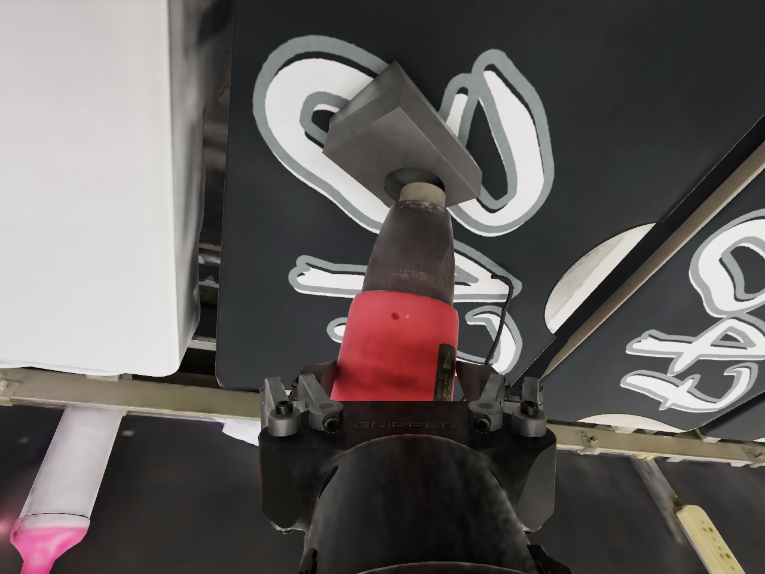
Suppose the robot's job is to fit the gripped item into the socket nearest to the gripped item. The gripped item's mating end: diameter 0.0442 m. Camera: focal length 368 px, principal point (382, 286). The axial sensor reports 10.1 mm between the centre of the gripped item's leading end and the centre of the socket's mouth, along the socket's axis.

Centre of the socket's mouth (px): (413, 188)
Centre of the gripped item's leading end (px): (423, 193)
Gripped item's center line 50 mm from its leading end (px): (412, 259)
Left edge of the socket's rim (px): (382, 184)
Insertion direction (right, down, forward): [0.17, -0.92, 0.37]
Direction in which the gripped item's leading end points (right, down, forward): [0.17, -0.96, 0.24]
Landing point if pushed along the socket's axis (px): (424, 182)

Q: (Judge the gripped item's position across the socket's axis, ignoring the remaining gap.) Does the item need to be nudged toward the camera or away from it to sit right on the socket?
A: Away from it

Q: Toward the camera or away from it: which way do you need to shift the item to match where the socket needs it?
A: Away

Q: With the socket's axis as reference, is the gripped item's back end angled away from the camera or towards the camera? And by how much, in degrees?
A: Away, 7.5°

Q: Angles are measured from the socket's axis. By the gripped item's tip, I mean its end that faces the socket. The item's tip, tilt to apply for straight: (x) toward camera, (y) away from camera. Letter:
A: y
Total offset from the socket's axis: 12 mm
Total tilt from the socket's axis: 7.5°
